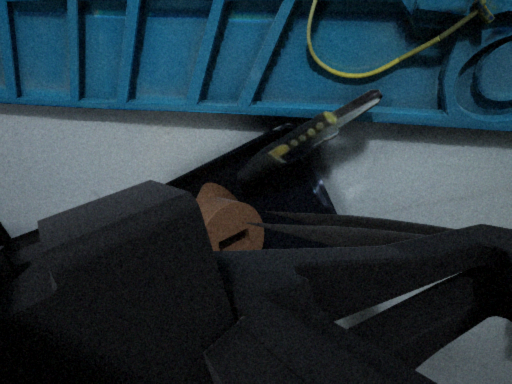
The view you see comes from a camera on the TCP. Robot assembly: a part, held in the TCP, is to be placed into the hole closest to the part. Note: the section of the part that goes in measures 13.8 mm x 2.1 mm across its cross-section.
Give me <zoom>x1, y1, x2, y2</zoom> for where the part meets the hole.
<zoom>190, 120, 370, 300</zoom>
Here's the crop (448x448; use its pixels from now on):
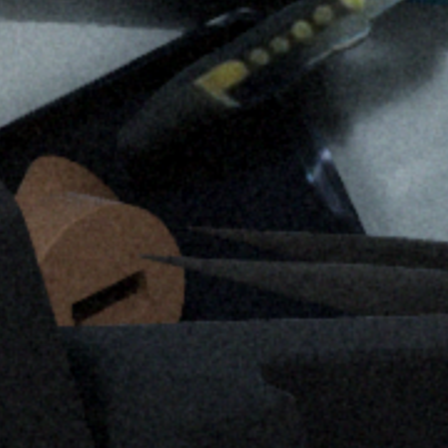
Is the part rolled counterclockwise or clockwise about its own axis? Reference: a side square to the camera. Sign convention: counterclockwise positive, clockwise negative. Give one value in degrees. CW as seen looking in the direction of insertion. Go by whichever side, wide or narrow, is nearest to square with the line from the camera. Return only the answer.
28
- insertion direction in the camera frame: [-0.64, -0.11, 0.76]
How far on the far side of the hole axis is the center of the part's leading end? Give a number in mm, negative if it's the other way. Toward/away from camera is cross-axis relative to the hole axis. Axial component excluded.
-6.4
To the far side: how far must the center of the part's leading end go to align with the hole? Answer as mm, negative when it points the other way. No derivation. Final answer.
6.4
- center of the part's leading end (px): (164,241)
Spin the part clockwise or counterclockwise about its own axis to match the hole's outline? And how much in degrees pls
0 deg
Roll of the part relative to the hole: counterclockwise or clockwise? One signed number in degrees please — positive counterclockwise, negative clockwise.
0
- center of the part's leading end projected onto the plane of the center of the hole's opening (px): (111,226)
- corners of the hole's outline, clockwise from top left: (69,305), (144,268), (150,299), (77,338)
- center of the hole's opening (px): (111,302)
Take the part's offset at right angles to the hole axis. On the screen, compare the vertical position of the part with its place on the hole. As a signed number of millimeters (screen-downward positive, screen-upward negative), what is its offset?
-14.3 mm
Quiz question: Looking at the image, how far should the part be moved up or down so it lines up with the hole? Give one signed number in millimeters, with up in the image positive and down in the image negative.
-14.3 mm
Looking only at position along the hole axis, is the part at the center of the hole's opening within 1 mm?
no
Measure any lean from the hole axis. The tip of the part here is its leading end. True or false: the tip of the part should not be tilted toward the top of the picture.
False
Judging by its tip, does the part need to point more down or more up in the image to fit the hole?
up
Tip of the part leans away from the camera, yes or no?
No
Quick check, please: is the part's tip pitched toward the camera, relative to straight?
Yes
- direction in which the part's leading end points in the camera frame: [-0.74, -0.06, 0.67]
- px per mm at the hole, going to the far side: 3.8
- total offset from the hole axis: 15.6 mm
